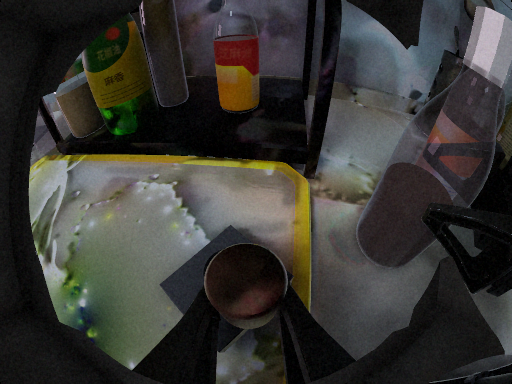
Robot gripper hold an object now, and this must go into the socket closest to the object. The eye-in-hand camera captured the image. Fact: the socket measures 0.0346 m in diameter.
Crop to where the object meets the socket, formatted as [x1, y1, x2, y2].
[170, 200, 340, 370]
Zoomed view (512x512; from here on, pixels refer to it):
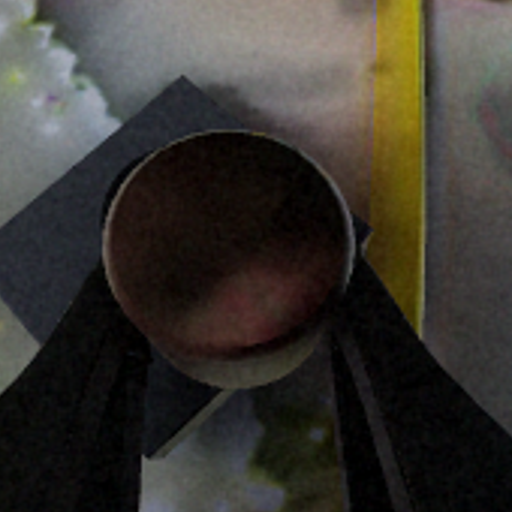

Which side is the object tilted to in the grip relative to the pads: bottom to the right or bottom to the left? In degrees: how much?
0 degrees

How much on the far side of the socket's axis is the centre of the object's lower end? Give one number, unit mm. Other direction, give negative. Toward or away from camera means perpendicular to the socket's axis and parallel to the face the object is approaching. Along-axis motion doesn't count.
-21.9

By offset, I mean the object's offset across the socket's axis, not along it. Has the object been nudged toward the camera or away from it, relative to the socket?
Toward it
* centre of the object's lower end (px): (236, 299)
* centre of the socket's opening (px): (182, 217)
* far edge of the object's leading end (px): (211, 219)
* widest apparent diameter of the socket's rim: 167 px
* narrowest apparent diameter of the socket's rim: 153 px
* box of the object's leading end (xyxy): [144, 216, 327, 388]
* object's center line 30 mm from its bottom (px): (229, 254)
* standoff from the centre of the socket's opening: 7.4 mm
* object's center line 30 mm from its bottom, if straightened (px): (226, 254)
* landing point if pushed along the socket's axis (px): (237, 308)
